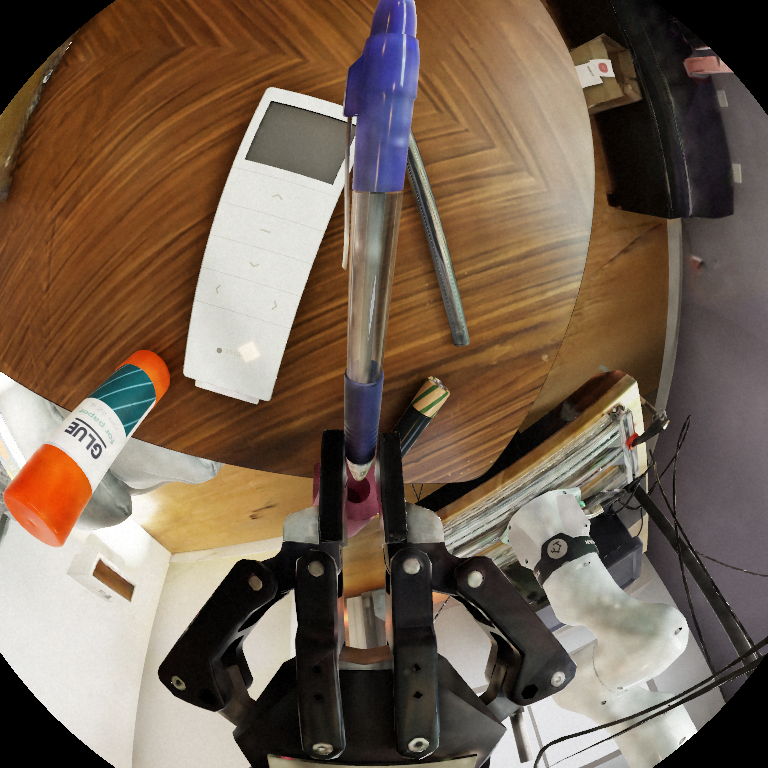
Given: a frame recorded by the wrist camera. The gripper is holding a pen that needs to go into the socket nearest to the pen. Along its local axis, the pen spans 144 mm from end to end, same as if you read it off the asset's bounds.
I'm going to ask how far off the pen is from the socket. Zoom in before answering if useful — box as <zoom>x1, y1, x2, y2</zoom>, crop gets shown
<zoom>300, 430, 410, 540</zoom>
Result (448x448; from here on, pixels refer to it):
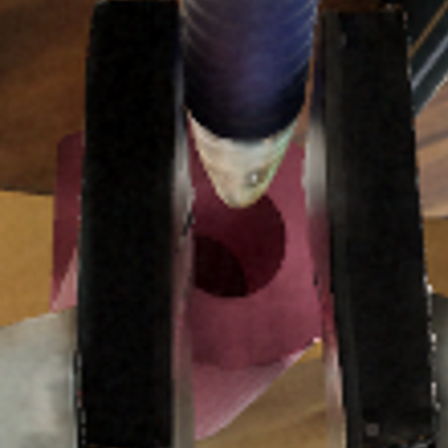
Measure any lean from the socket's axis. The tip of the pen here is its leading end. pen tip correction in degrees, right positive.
-12.6
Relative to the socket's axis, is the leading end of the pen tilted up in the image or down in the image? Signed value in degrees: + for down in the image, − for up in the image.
5.7
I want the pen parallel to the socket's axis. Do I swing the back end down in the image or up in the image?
down
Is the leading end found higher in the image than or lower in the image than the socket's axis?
higher
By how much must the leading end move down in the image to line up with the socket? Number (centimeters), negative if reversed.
0.3
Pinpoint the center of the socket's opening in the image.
[227, 237]
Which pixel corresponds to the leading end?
[240, 192]
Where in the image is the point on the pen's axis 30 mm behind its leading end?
[248, 12]
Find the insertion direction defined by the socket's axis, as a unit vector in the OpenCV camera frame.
[-0.30, 0.61, 0.73]
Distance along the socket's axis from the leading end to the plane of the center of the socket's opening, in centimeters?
0.4 cm
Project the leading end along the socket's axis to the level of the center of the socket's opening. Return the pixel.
[231, 206]
